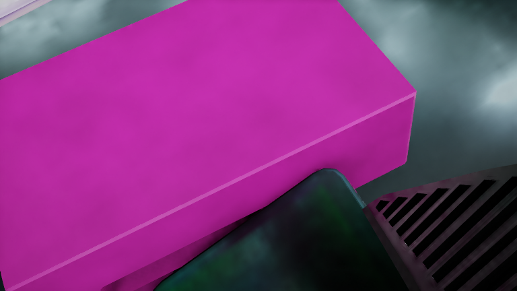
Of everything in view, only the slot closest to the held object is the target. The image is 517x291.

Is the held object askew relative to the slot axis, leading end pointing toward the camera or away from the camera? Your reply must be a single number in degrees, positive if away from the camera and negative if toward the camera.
+7
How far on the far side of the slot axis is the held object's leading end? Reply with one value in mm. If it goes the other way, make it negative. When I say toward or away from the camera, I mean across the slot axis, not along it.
+1.4
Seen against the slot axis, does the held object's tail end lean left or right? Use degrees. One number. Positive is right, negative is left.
-2
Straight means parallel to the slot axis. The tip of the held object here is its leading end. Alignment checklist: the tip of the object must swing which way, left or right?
left
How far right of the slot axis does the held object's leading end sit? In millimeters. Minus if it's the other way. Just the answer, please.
+5.1
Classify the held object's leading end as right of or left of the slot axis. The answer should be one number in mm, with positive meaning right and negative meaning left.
+5.1
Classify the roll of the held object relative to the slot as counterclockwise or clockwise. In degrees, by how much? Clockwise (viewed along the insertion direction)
Counterclockwise, 19°
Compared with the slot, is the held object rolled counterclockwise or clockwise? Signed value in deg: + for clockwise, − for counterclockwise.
-19
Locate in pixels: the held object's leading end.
x=241, y=232
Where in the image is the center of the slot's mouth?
x=217, y=239
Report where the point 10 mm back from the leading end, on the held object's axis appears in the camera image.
x=259, y=269
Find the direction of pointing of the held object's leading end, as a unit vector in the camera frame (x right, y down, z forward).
[-0.38, -0.65, 0.66]
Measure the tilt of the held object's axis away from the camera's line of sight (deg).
55°
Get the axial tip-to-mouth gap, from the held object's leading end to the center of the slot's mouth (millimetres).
0.5 mm
